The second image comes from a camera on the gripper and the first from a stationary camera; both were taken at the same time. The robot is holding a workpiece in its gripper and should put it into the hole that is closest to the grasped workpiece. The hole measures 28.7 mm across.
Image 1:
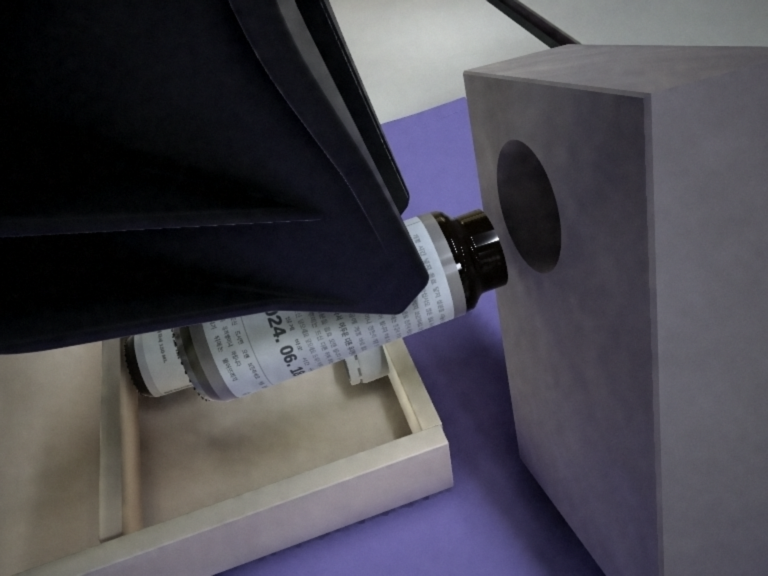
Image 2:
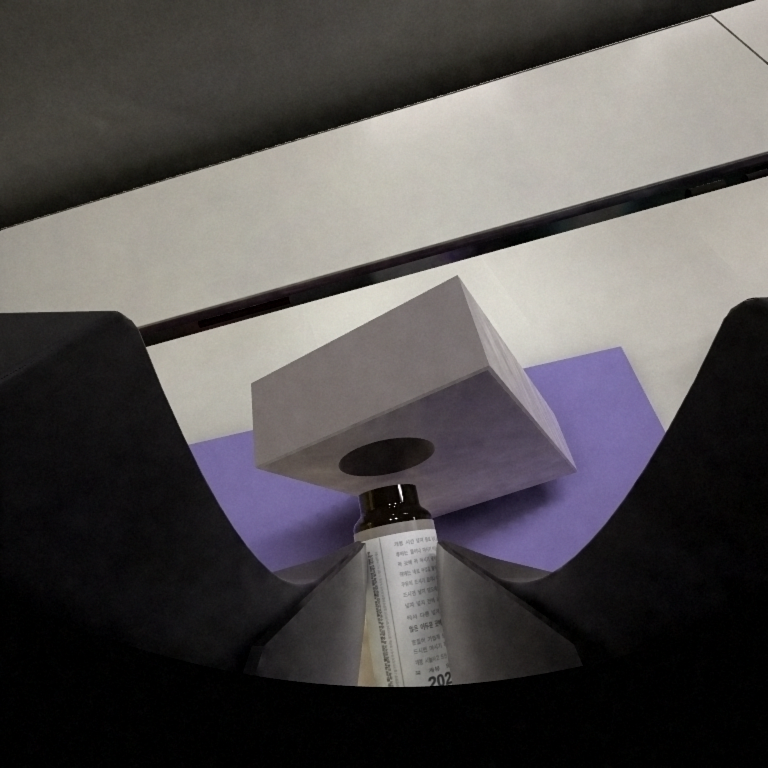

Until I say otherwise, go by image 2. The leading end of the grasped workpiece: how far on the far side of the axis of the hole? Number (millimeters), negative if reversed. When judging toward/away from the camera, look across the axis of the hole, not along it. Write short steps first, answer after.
Image 2: leading end at [387, 491], hole at [387, 458]
Image 1: leading end at [490, 247], hole at [526, 207]
Let g be the gap along the axis, d the offset away from image 2's camera, and s the offset to the right in image 2
s ≈ -1.9 mm
In image 2 it looks 10.0 mm out along the axis: 0.94 g + 0.34 d = 10.0
In image 1 it looks 6.3 mm across the axis (down is positive): 0.67 d + 0.74 s = 6.3
Solving: g = 6.5 mm, d = 11.5 mm
So: 11.5
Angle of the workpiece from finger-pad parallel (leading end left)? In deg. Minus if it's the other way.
10
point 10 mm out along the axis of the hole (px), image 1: [482, 220]
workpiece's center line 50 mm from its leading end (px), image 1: [279, 324]
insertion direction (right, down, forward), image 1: [0.95, -0.29, 0.14]
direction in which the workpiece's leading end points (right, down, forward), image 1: [0.94, -0.34, 0.06]
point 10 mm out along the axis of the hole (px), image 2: [393, 491]
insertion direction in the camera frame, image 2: [-0.18, -0.85, 0.49]
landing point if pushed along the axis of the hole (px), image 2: [383, 472]
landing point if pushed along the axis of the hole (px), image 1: [517, 239]
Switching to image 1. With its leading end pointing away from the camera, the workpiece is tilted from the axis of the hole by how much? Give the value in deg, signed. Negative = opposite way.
-5
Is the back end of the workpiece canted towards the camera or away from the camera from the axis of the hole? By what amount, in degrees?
away, 5 degrees
